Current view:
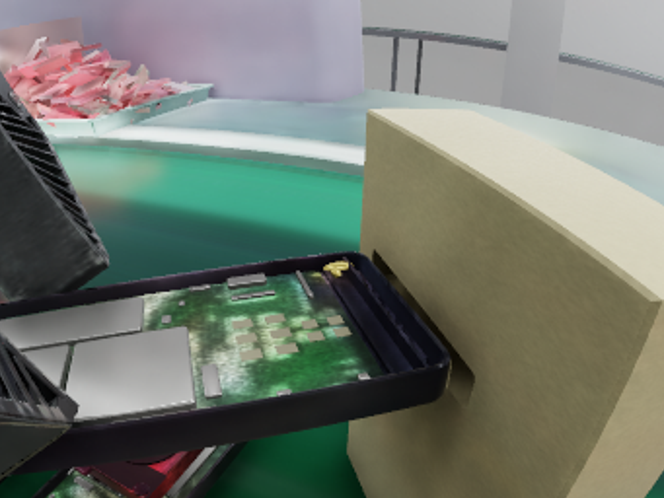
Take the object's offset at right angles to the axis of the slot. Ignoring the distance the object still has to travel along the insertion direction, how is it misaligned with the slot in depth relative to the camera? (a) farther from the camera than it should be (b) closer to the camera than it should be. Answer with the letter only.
b
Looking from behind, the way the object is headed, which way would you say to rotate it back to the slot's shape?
Clockwise.
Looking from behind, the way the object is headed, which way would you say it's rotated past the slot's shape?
Counterclockwise.
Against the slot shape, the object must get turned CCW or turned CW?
CW
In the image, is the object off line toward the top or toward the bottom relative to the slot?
Toward the top
